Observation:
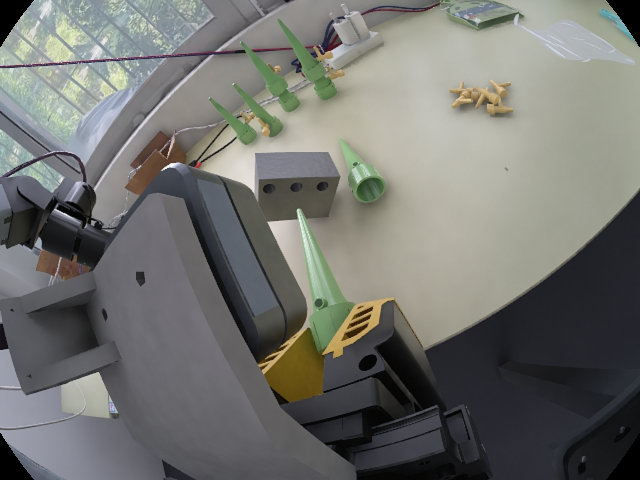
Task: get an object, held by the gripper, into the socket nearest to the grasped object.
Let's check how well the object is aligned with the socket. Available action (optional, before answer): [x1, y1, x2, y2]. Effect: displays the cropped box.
[230, 170, 330, 270]
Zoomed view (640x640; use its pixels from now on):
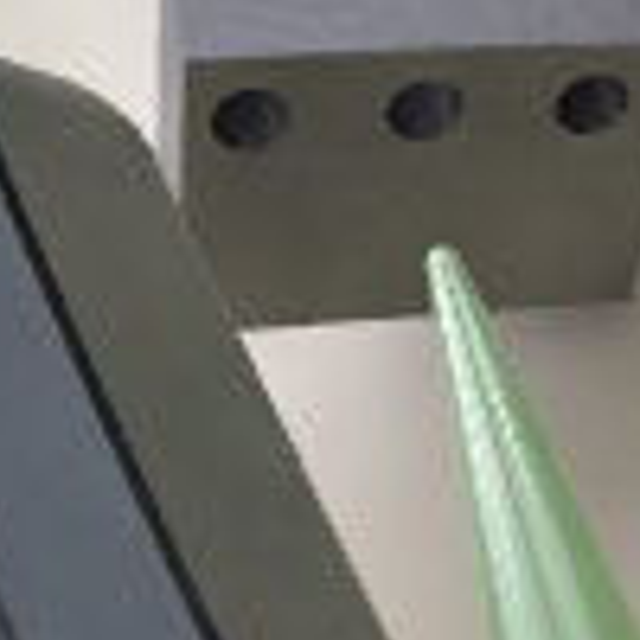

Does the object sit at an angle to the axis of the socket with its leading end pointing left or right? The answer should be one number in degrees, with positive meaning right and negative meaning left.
-1

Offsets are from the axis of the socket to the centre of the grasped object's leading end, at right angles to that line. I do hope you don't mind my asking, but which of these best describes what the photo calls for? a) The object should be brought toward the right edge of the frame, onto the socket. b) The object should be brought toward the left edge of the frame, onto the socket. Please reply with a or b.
a

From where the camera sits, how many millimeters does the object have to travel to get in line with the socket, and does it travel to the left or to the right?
3.1 mm, to the right

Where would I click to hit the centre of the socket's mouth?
(425, 111)

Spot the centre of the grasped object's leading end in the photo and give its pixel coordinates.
(439, 251)

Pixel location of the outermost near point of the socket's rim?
(417, 82)

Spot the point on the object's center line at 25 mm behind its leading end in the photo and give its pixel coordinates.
(492, 416)

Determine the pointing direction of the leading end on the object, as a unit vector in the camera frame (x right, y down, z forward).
[-0.28, -0.79, 0.55]

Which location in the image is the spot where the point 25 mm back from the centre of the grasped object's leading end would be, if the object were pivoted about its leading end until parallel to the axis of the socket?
(486, 416)

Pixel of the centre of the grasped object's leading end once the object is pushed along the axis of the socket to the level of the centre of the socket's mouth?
(399, 109)
